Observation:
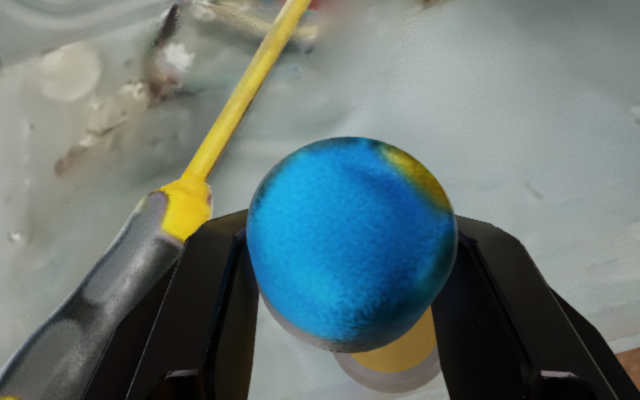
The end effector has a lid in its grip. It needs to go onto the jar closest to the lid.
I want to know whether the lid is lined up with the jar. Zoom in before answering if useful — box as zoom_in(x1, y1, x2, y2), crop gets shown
zoom_in(180, 30, 550, 400)
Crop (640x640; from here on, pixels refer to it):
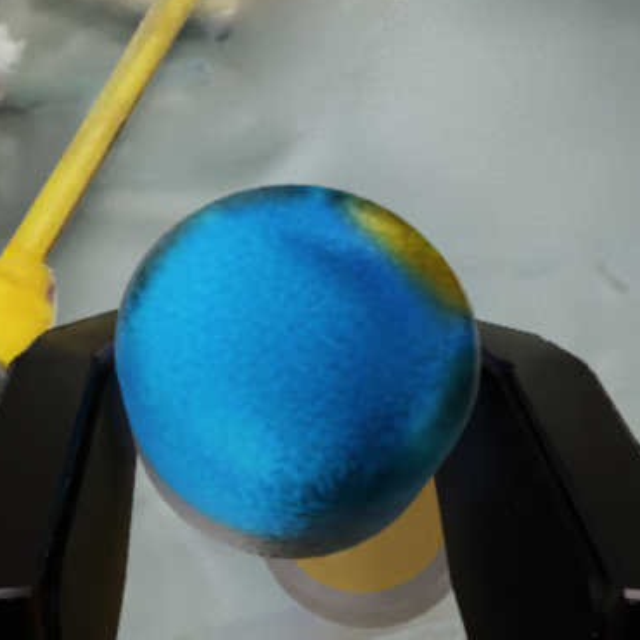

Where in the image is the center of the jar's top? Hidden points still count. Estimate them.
x=358, y=495

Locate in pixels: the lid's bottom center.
x=285, y=403

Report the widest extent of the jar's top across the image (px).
222 px

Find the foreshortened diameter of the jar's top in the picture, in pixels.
213 px

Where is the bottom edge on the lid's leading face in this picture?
x=290, y=561

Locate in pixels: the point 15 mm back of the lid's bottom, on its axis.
x=296, y=343

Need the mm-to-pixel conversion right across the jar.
8.1

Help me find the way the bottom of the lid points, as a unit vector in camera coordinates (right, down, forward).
[-0.02, 0.48, 0.88]

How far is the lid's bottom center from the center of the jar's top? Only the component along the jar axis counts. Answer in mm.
Can't tell exactly when looking along the axis: roughly 13 to 25 mm. A look from the side would settle it.

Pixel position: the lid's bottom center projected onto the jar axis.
x=351, y=472

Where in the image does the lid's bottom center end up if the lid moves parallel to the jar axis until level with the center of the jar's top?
x=303, y=437

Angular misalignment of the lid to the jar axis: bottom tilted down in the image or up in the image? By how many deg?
Down, 8 degrees

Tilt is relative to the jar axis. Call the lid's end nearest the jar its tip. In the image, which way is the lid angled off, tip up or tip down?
Tip down

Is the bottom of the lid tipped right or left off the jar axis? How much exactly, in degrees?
Left, 11 degrees

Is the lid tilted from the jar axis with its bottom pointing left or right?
Left

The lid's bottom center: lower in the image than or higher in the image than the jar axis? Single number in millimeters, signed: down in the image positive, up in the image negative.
-7.5

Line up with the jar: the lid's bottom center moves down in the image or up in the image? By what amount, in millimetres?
Down, 7.5 mm

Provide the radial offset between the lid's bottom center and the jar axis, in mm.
10.1 mm
